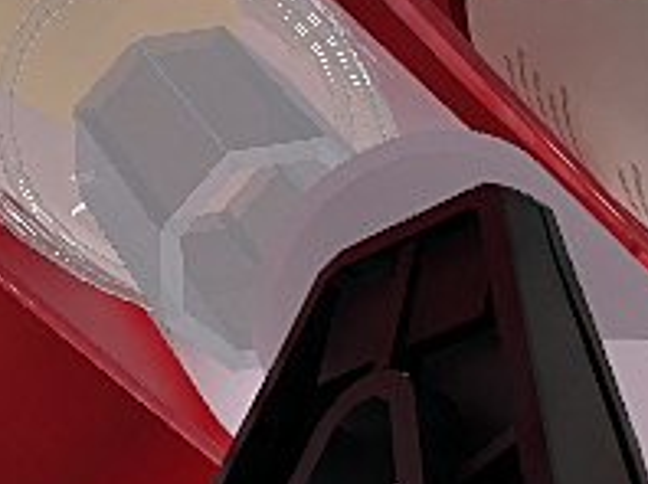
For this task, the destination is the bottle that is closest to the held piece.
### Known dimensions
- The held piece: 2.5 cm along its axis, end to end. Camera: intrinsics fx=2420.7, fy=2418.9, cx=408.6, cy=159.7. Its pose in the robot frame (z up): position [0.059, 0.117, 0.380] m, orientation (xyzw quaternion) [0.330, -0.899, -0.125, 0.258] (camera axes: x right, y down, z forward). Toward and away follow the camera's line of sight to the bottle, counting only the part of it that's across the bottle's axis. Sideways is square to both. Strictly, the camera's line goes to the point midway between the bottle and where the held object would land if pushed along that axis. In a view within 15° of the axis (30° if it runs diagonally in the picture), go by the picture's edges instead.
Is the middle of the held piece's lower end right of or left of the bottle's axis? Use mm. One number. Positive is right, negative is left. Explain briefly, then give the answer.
Leading end at (415, 286), bottle at (278, 256)
Gap along the axis ≈ 9.7 mm
Pushed straight on, it lands at (356, 219)
Its miss has a component of 83.4 px right
Scale that way ≈ 15.79 px/mm
Offset = 83.4 / 15.79 = 5.3 mm
So: 5.3
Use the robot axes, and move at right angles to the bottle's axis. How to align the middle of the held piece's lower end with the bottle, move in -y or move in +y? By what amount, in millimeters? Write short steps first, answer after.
Move right ≈ -5.3 mm, along [-0.19, -0.98, 0.00]
Move away from the camera ≈ -1.6 mm, along [-0.98, 0.19, 0.00]
y: -5.3 × -0.98 + -1.6 × 0.19 = 4.9 mm
So: +y, 4.9 mm
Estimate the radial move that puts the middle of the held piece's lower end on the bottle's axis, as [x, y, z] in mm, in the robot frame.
[2.6, 4.9, 0.0]
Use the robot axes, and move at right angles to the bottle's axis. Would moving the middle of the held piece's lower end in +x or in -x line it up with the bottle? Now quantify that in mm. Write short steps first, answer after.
Move right ≈ -5.3 mm, along [-0.19, -0.98, 0.00]
Move away from the camera ≈ -1.6 mm, along [-0.98, 0.19, 0.00]
x: -5.3 × -0.19 + -1.6 × -0.98 = 2.6 mm
So: +x, 2.6 mm
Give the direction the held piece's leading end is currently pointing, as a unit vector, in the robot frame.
[0.03, -0.03, -1.00]
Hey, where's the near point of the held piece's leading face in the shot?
(324, 174)
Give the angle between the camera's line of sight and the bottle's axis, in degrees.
33°
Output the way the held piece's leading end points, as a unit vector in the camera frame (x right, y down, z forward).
[-0.38, -0.44, 0.81]
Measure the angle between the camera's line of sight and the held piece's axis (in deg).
38°
